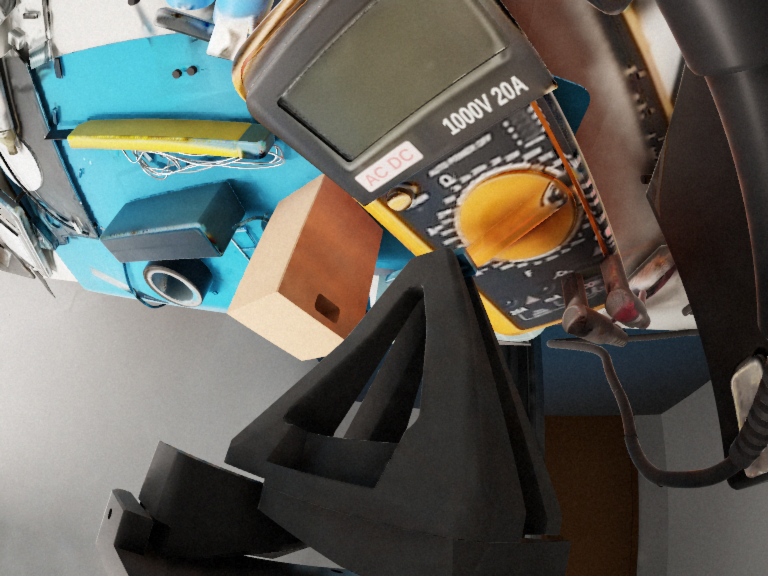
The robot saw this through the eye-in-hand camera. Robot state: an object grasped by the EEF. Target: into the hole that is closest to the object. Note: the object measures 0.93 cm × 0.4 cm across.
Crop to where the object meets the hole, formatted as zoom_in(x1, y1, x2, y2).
zoom_in(290, 150, 560, 420)
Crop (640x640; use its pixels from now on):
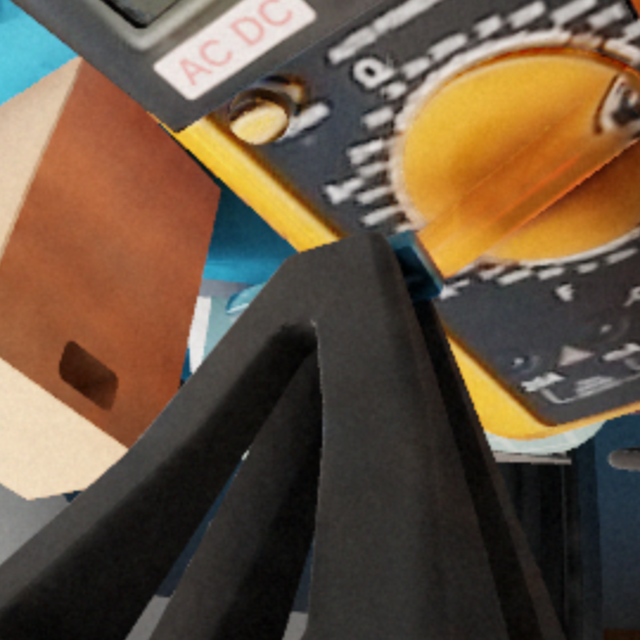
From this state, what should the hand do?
Twist the object 10 degrees counterclockwise, as seen from its tail end. Then push it straight in.
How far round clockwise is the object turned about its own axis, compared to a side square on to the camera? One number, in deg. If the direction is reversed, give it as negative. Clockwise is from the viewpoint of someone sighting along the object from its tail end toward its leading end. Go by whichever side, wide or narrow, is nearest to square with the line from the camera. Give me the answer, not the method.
-35
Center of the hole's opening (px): [89, 376]
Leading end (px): [242, 325]
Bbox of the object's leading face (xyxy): [220, 293, 264, 357]
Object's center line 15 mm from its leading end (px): [334, 293]
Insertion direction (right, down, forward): [-0.79, 0.26, 0.56]
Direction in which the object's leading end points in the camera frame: [-0.78, 0.28, 0.56]
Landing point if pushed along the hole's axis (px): [86, 375]
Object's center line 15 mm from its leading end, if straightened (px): [334, 296]
